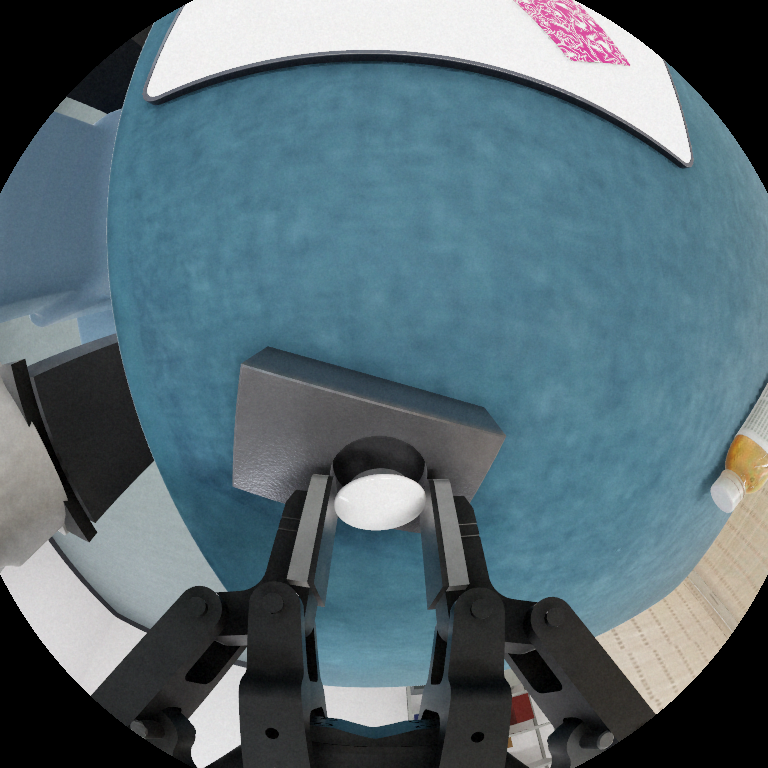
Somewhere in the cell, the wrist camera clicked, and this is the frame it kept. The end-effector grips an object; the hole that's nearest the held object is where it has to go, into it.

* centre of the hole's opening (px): [378, 477]
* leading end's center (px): [378, 488]
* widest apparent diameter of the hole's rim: 97 px
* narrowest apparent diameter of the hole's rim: 75 px
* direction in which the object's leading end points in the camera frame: [-0.09, -0.51, 0.86]
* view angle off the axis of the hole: 37.9°
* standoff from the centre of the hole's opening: 0.5 cm
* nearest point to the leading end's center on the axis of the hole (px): [378, 486]
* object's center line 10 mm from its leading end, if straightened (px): [378, 508]
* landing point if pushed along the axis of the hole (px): [378, 479]
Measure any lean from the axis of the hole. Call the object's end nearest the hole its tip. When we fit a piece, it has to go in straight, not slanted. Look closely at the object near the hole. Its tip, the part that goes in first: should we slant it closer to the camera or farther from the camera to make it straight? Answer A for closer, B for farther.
B
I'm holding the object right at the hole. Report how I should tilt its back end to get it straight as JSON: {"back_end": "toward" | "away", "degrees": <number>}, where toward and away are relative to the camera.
{"back_end": "toward", "degrees": 10.9}
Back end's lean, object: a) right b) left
a
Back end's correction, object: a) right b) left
b
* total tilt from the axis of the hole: 11.7°
